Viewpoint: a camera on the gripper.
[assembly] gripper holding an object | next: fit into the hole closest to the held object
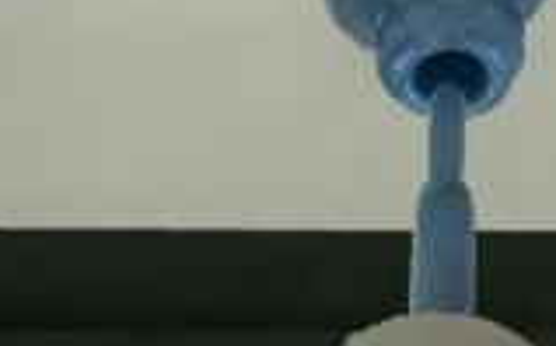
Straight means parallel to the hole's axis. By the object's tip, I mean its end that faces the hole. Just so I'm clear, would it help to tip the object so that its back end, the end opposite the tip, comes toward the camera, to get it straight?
No
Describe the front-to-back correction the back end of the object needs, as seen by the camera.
Leaning away from the camera
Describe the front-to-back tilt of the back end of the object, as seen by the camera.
Leaning toward the camera
